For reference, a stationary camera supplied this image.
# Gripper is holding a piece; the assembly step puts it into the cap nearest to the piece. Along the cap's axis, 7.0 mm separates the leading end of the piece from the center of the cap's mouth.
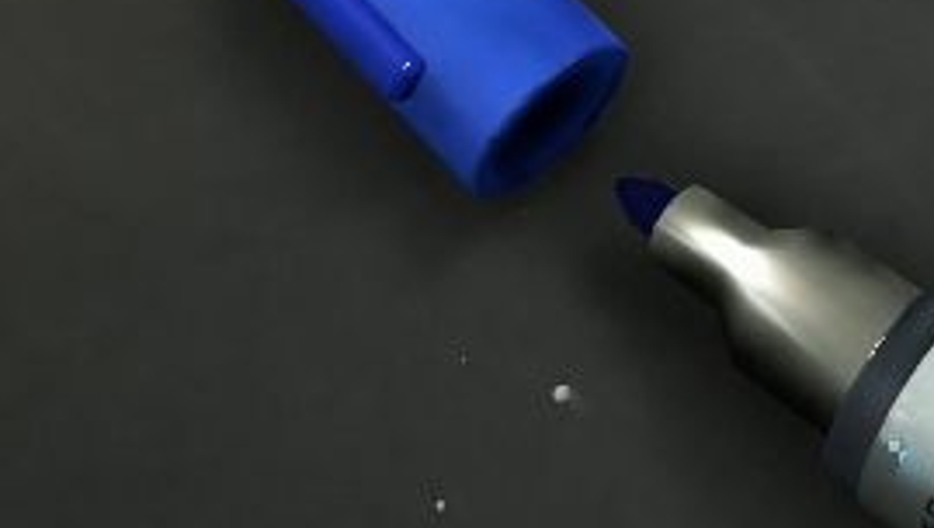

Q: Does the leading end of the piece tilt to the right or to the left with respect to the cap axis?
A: Left

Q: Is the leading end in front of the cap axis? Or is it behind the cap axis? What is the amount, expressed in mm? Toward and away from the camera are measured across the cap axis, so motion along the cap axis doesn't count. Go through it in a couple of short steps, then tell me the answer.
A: Leading end at (618, 182), cap at (552, 122)
Gap along the axis ≈ 7.0 mm
Pushed straight in, it lands at (562, 125)
Its miss has a component of 8.3 px away from the viewer
Scale that way ≈ 3.71 px/mm
Offset = 8.3 / 3.71 = 2.2 mm
=> 2.2 mm behind

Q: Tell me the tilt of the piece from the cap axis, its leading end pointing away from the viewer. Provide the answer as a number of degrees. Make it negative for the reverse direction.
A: 9
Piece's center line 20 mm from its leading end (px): (812, 319)
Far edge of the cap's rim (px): (569, 139)
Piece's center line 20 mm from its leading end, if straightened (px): (791, 361)
